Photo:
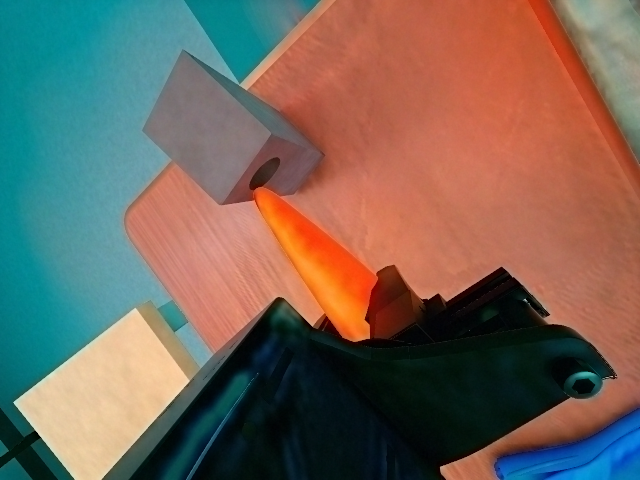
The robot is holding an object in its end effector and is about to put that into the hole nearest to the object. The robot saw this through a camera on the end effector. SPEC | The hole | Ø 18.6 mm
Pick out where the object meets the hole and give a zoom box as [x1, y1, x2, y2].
[180, 130, 330, 280]
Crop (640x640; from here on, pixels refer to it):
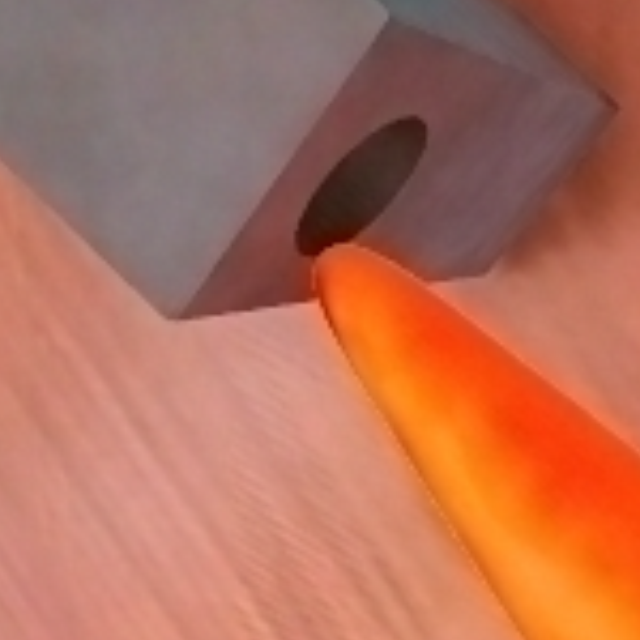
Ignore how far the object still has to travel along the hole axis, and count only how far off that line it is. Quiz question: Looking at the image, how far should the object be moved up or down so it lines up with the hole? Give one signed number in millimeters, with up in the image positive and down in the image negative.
+7.5 mm
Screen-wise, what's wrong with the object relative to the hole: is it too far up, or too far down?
It's too far down on the screen.
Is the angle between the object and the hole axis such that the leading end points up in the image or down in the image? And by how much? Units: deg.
4.5° up
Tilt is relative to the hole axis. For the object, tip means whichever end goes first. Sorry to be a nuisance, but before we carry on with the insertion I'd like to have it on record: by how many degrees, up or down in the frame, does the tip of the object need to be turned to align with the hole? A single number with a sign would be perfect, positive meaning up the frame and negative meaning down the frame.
-4.5°
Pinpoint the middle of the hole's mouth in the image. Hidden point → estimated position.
[363, 188]
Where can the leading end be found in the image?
[325, 253]
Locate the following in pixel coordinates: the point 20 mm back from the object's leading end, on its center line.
[455, 398]
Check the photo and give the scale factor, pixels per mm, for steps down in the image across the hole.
9.7
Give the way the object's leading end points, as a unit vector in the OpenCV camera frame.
[-0.67, -0.74, 0.04]
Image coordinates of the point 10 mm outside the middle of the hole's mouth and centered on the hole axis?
[432, 255]
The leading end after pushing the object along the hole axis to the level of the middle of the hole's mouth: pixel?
[310, 238]
